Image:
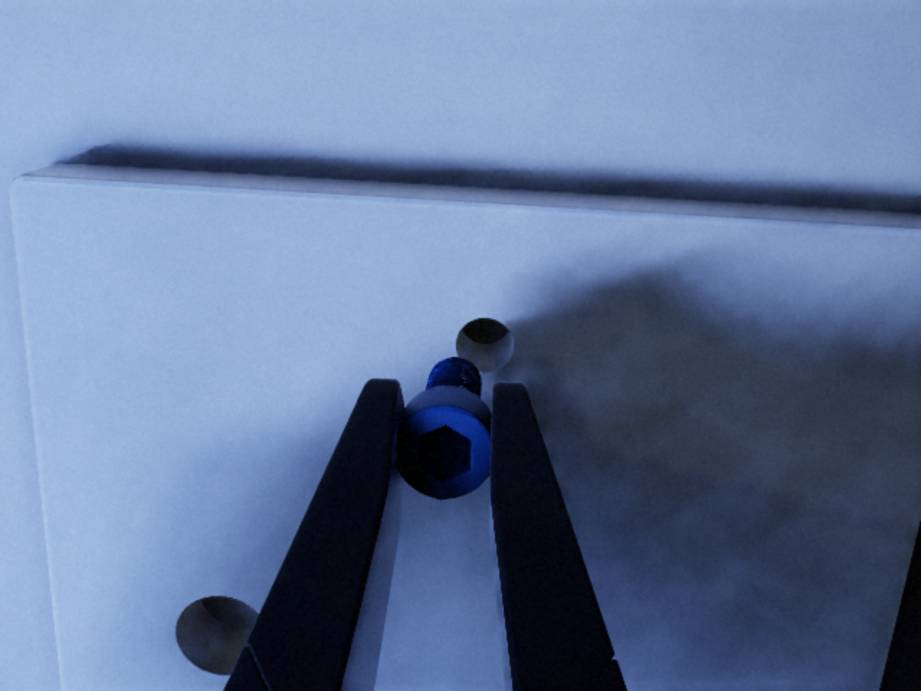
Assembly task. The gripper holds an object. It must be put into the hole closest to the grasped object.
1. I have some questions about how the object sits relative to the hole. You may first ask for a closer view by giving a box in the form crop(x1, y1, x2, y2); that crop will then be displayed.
crop(330, 270, 550, 490)
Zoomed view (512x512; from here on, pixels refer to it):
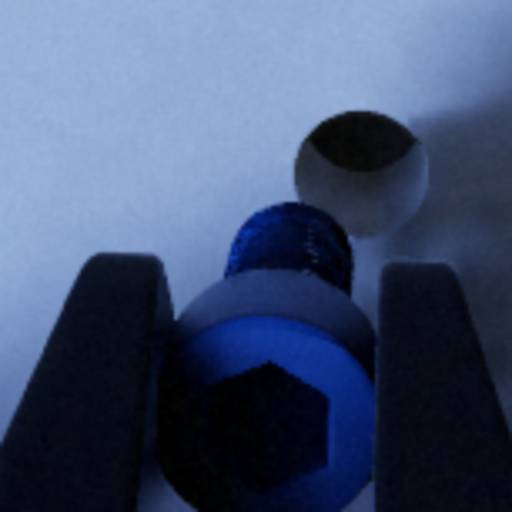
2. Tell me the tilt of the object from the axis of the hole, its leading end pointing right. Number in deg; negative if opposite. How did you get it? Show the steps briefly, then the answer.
Leading end at [291, 259]
20 mm back along its center line: [274, 370]
If it were straight, that would be at [277, 387]
The difference has a component of 4.1 px left
At about 17.72 px/mm, that's 4.1 / 17.72 = 0.2 mm
Its tail end leans asin(0.2 / 20) = 1° that way, so its leading end points right
So: 1
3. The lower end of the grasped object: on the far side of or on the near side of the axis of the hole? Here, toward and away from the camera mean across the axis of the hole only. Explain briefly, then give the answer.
Leading end at [291, 259], hole at [361, 175]
Gap along the axis ≈ 8.6 mm
Pushed straight in, it lands at [296, 214]
Its miss has a component of 43.4 px to the far side
Scale that way ≈ 13.8 px/mm
Offset = 43.4 / 13.8 = 3.1 mm
So: far side
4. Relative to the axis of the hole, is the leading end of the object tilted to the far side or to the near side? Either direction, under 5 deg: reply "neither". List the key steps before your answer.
If it were straight, the object would be seen about 21° from end-on
It's seen about 18° from end-on
Its tail end leans 21 - 18 = 3° to the near side, so its leading end points to the far side
So: neither
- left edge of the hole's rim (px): [295, 170]
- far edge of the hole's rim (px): [356, 237]
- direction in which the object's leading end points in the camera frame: [0.04, -0.28, 0.96]
